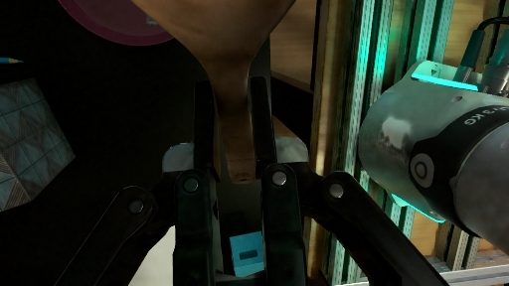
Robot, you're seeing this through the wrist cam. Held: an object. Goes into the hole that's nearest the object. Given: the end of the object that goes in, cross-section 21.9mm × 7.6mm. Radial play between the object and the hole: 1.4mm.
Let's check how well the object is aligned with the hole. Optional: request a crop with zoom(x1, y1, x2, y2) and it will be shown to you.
zoom(120, 56, 350, 286)
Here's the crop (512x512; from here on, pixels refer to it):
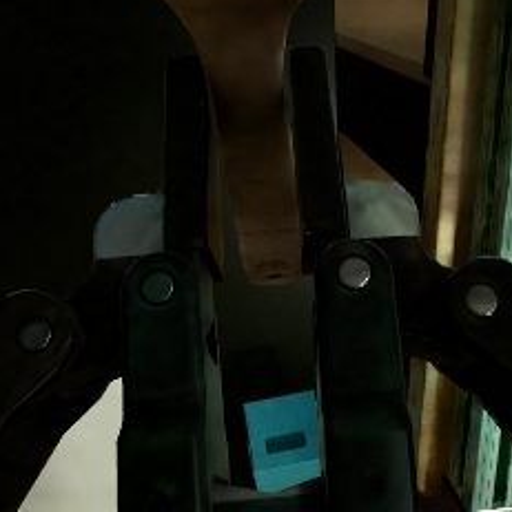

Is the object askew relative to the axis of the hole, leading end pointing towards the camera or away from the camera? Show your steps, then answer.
Leading end at [275, 276]
50 mm back along its center line: [271, 250]
If it were straight, that would be at [271, 199]
The difference has a component of 43.5 px towards the camera
At about 2.14 px/mm, that's 43.5 / 2.14 = 20.3 mm
Its back end leans asin(20.3 / 50) = 24° that way, so its leading end points away from the camera
Final answer: Away
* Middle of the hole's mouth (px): [285, 442]
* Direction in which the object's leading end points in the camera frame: [0.00, 0.29, 0.96]

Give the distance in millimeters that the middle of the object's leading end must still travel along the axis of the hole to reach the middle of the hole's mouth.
Can't tell exactly from this far: probably 148 to 196 mm. A closer look would settle it.
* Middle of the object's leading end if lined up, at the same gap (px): [275, 273]
